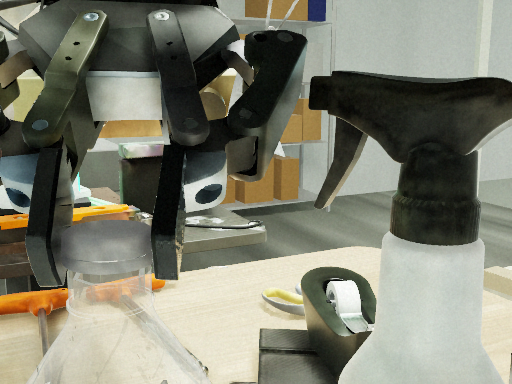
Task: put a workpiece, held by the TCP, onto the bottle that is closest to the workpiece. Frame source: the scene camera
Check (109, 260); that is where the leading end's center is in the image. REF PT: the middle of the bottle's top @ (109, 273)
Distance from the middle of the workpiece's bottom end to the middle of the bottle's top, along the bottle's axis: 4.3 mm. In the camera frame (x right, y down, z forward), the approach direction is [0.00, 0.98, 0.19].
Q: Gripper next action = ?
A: It's lined up and straight, so guide it straight on.
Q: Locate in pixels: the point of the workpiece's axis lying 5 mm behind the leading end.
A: (109, 243)
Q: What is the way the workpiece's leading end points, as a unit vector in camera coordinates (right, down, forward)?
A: [-0.01, 0.98, 0.18]
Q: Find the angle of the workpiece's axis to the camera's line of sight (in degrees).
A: 73°
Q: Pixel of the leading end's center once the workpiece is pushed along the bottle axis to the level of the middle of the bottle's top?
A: (110, 274)
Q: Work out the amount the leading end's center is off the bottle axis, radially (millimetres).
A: 2 mm
